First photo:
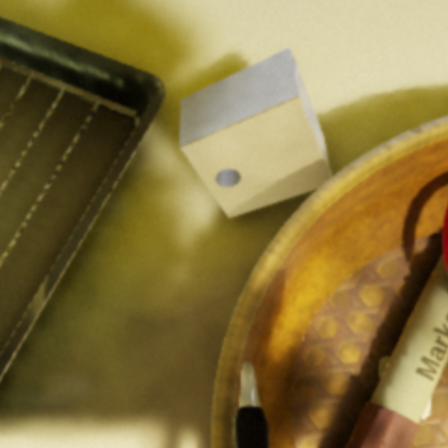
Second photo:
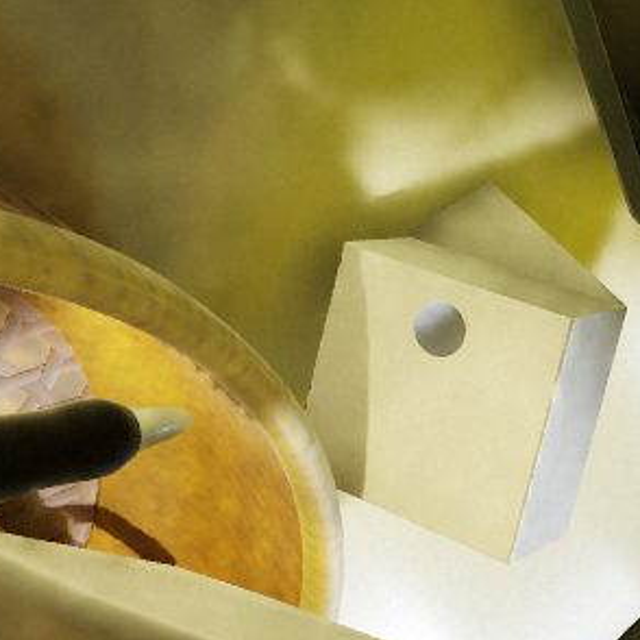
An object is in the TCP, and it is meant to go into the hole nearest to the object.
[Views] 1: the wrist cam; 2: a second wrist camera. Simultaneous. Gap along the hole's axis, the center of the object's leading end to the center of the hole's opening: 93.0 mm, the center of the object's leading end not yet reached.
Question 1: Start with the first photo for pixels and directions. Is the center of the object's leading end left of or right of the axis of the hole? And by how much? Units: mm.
Right, 3.4 mm
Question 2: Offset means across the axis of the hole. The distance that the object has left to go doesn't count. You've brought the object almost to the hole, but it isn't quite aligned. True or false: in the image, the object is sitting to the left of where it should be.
False
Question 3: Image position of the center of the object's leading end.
(247, 363)
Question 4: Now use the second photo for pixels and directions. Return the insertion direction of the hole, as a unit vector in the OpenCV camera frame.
[0.57, 0.01, 0.82]
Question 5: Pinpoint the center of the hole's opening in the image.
(439, 329)
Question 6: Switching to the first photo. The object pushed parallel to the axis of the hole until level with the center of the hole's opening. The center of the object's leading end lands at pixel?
(235, 168)
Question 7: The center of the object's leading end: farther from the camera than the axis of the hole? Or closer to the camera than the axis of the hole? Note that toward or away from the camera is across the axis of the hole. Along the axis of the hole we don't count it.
Closer
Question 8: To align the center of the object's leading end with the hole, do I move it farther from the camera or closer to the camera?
Farther
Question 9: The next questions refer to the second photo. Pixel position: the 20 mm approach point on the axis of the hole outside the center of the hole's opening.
(394, 337)
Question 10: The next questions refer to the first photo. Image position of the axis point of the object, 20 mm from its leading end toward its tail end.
(250, 422)
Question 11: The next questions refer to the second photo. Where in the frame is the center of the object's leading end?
(184, 419)
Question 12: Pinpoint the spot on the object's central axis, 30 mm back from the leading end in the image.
(50, 447)
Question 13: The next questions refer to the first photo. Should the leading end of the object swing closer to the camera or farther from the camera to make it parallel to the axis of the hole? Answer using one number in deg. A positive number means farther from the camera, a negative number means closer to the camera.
1
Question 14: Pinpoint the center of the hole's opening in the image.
(228, 178)
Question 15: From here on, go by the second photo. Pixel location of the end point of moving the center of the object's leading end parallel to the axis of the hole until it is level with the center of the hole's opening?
(450, 358)
